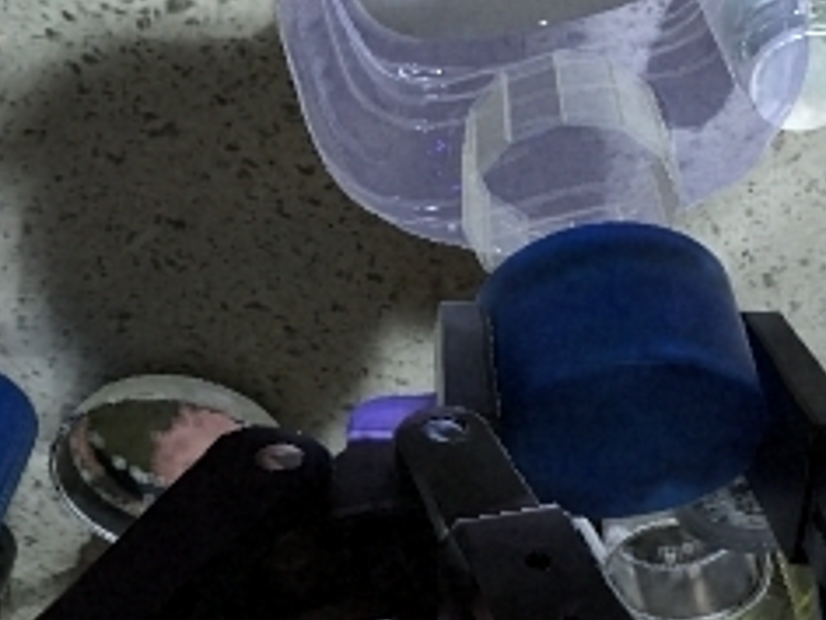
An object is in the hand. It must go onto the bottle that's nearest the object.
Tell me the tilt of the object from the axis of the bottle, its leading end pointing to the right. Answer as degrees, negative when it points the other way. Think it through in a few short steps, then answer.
Leading end at [600, 308]
20 mm back along its center line: [617, 412]
If it were straight, that would be at [614, 395]
The difference has a component of 1.6 px to the right
At about 6.85 px/mm, that's 1.6 / 6.85 = 0.2 mm
Its back end leans asin(0.2 / 20) = 1° that way, so its leading end points to the left
Final answer: -1
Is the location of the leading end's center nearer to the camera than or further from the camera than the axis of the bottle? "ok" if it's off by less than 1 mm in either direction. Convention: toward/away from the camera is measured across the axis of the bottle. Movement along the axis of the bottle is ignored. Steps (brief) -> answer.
Leading end at [600, 308], bottle at [573, 214]
Gap along the axis ≈ 9.0 mm
Pushed straight on, it lands at [594, 274]
Its miss has a component of 62.1 px further from the camera
Scale that way ≈ 4.89 px/mm
Offset = 62.1 / 4.89 = 12.7 mm
Final answer: further
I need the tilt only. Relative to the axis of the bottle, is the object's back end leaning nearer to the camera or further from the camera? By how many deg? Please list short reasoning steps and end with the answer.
If it were straight, the object would be seen about 40° from end-on
It's seen about 51° from end-on
Its back end leans 51 - 40 = 11° further from the camera, so its leading end points nearer to the camera
Final answer: further, 11 deg
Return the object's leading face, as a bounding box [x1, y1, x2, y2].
[471, 216, 730, 384]
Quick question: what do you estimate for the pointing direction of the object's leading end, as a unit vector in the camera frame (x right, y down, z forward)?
[-0.05, -0.74, 0.67]
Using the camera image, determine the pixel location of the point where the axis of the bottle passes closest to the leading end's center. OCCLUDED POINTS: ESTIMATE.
[577, 247]
